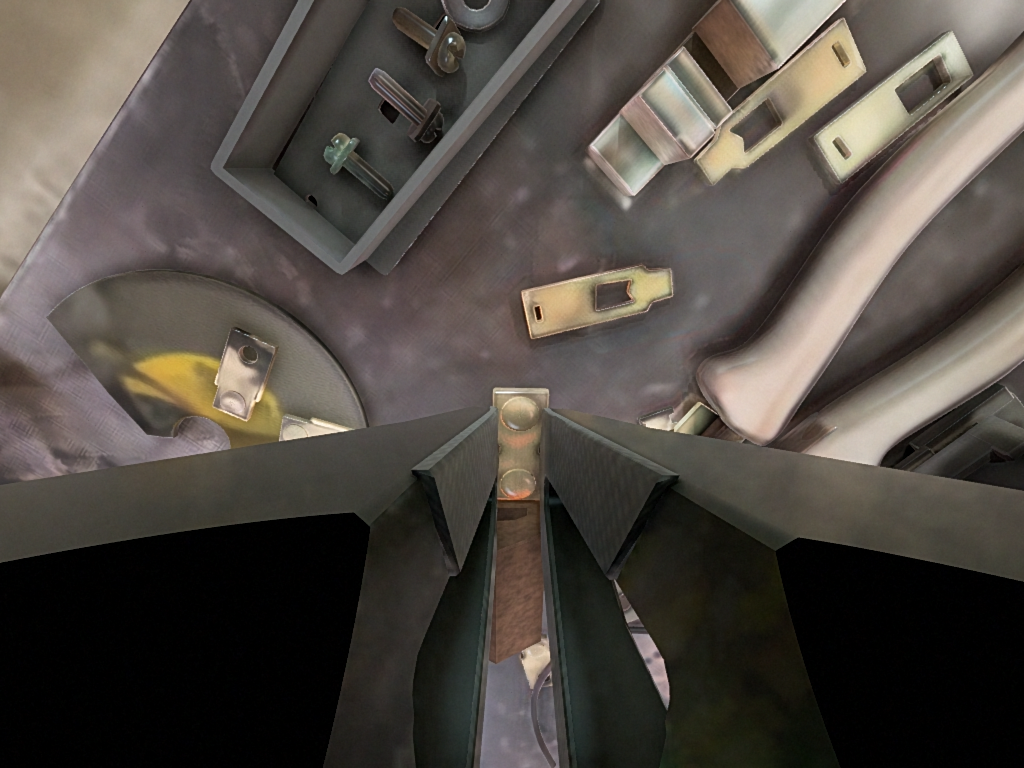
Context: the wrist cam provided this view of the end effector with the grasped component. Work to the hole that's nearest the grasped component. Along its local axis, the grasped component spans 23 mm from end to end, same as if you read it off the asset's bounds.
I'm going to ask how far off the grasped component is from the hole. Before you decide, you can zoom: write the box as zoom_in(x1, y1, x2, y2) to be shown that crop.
zoom_in(430, 330, 660, 560)
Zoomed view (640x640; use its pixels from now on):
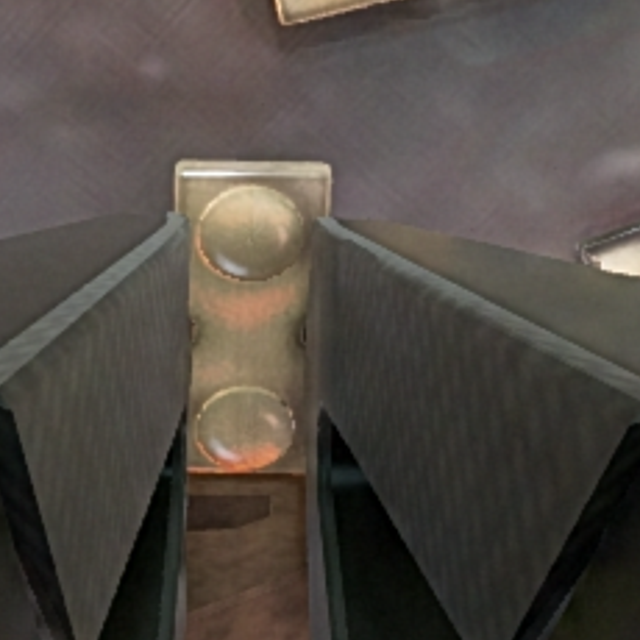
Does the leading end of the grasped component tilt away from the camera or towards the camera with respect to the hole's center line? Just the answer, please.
Away
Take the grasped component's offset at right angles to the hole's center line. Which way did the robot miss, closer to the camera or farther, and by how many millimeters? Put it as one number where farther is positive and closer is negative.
+3.4 mm
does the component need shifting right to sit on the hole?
no
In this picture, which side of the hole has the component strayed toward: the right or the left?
It has strayed toward the right.
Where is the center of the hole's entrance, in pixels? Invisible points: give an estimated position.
(188, 511)
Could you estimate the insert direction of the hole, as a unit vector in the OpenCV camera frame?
[-0.01, 0.93, 0.36]
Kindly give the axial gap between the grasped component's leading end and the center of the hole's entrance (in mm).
0.9
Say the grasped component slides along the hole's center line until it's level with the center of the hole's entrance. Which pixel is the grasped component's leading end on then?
(243, 481)
